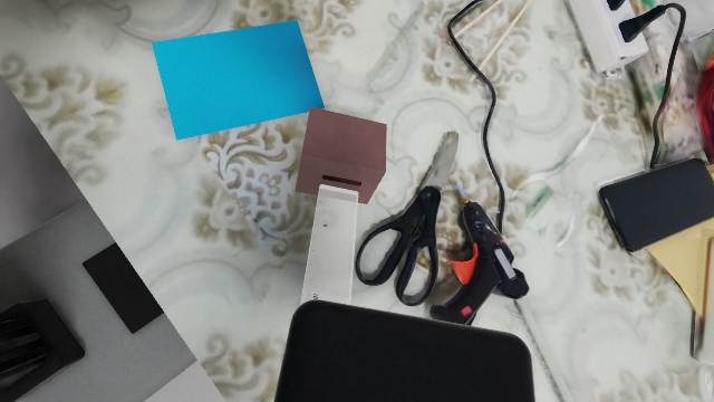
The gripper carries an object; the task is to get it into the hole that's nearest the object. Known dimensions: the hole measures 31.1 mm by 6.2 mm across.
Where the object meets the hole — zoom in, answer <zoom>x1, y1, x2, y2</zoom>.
<zoom>240, 150, 410, 320</zoom>
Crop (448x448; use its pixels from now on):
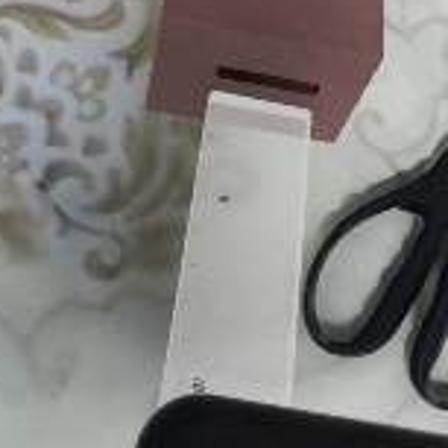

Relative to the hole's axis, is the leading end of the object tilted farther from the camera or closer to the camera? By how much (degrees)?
5 degrees farther
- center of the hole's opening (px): [268, 81]
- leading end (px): [260, 105]
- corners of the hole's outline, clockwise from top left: [218, 65], [321, 85], [315, 96], [215, 76]
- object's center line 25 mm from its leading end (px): [252, 175]
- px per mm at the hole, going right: 3.4
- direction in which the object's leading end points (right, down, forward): [0.06, -0.81, 0.59]
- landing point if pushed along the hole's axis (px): [262, 81]
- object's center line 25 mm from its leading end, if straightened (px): [252, 180]
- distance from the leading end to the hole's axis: 2 mm
